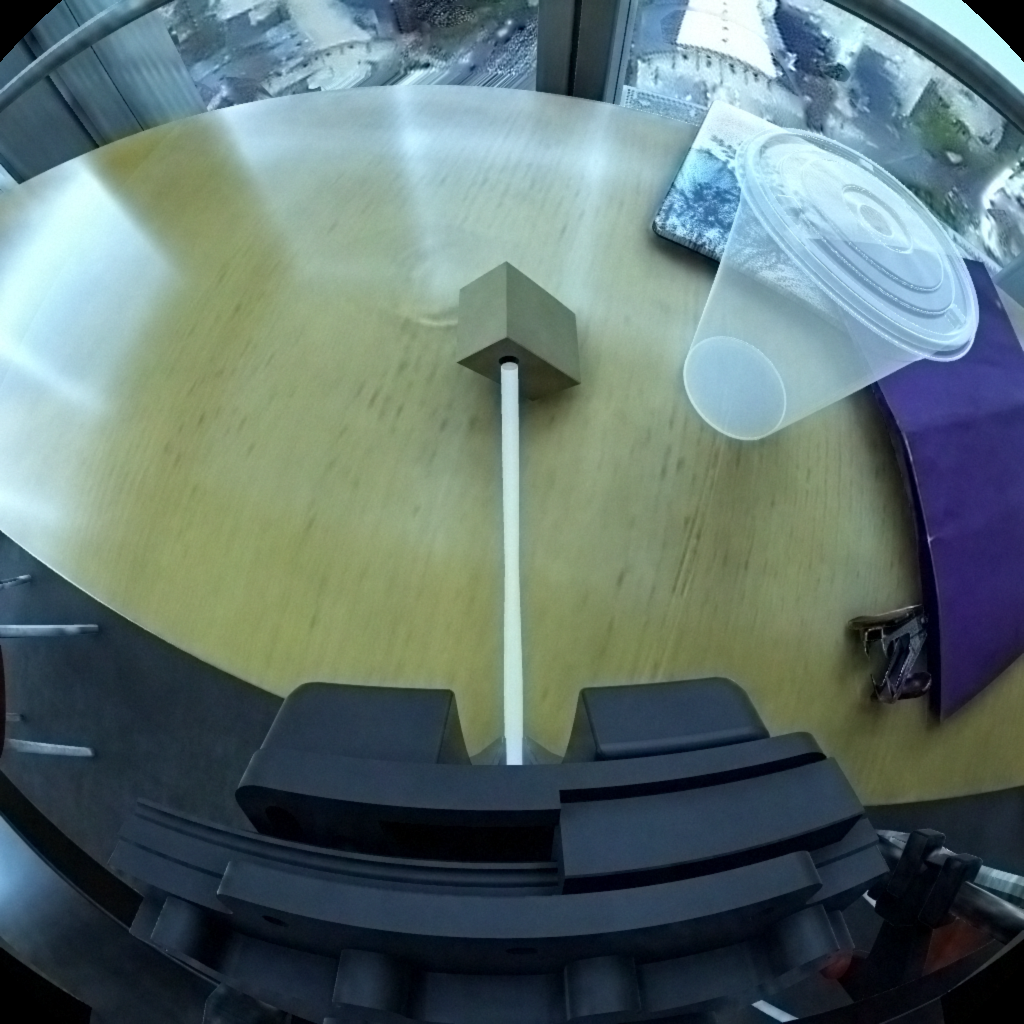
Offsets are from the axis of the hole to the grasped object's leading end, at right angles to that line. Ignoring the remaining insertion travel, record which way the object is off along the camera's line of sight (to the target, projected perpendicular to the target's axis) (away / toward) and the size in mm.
Away, 3 mm
